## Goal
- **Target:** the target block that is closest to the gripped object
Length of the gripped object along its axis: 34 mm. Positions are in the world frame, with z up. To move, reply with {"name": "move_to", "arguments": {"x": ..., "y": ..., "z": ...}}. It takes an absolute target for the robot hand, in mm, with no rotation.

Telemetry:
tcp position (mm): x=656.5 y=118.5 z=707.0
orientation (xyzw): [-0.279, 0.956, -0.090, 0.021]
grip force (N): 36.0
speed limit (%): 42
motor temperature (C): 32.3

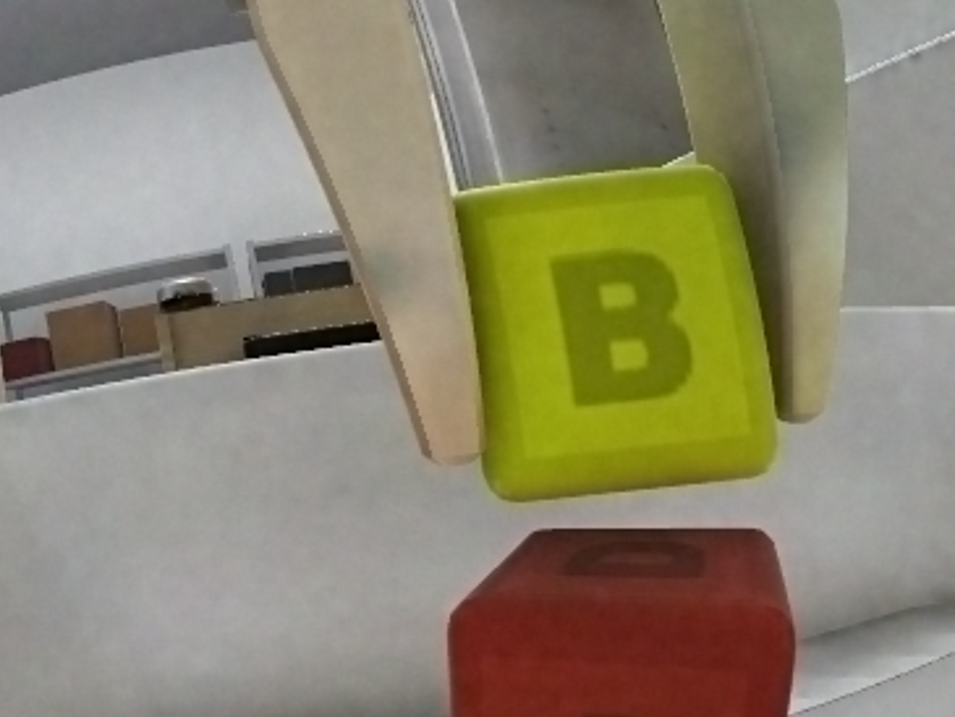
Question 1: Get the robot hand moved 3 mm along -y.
{"name": "move_to", "arguments": {"x": 656.5, "y": 115.5, "z": 707.0}}
